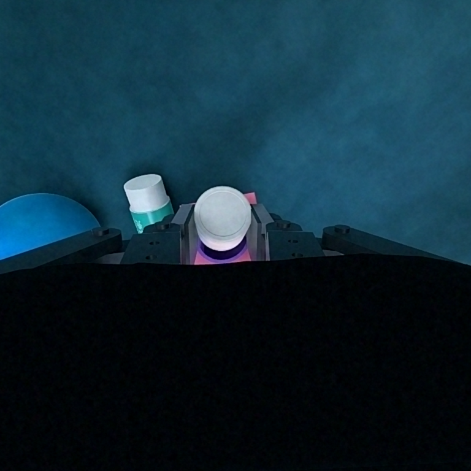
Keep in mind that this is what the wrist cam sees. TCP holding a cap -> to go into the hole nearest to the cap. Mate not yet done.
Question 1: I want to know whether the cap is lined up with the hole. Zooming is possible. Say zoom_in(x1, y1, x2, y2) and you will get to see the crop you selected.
zoom_in(160, 160, 270, 270)
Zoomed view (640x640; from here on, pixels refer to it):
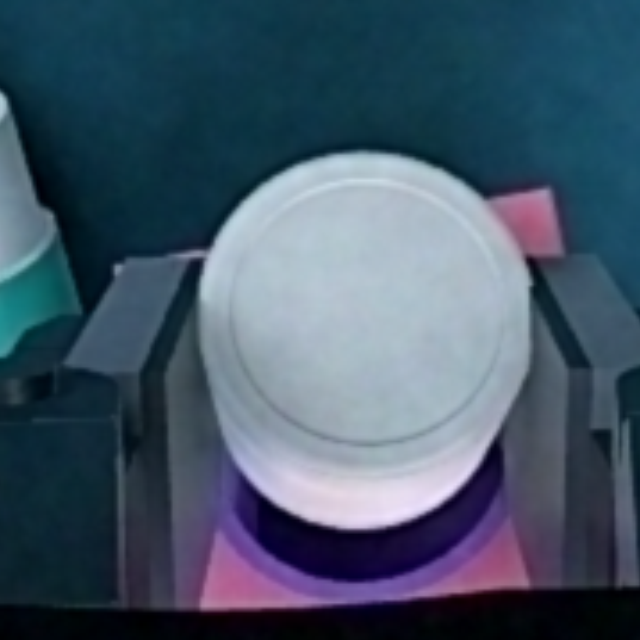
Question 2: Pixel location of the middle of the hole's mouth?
(364, 446)
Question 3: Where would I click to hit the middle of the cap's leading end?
(357, 387)
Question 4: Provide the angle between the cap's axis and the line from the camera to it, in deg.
12.8°
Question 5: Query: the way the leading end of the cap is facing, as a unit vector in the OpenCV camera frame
[-0.07, 0.19, 0.98]
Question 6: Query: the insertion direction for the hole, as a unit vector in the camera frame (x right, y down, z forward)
[0.11, 0.42, 0.90]
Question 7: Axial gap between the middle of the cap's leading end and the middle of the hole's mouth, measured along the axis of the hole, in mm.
4 mm
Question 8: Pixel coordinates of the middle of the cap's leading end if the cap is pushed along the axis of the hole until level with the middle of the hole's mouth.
(364, 408)
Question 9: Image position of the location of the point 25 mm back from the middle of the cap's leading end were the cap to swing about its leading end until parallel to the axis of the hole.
(307, 239)
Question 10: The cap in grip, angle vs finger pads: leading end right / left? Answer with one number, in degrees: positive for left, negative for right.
1.6
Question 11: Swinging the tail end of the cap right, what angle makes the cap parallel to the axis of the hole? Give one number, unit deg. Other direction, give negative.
-5.4
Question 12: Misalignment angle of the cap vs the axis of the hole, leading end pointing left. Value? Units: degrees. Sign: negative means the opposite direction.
5.4
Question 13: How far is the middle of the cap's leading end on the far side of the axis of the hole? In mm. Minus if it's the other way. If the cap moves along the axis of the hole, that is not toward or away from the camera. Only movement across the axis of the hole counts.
4
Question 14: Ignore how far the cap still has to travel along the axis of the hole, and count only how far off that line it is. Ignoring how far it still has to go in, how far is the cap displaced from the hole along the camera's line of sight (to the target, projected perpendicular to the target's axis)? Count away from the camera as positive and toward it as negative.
+4 mm
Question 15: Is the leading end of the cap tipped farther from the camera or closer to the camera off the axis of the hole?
Farther
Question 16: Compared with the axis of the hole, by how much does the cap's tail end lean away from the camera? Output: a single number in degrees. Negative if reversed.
-16.7
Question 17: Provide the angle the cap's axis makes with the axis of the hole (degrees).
17.5°
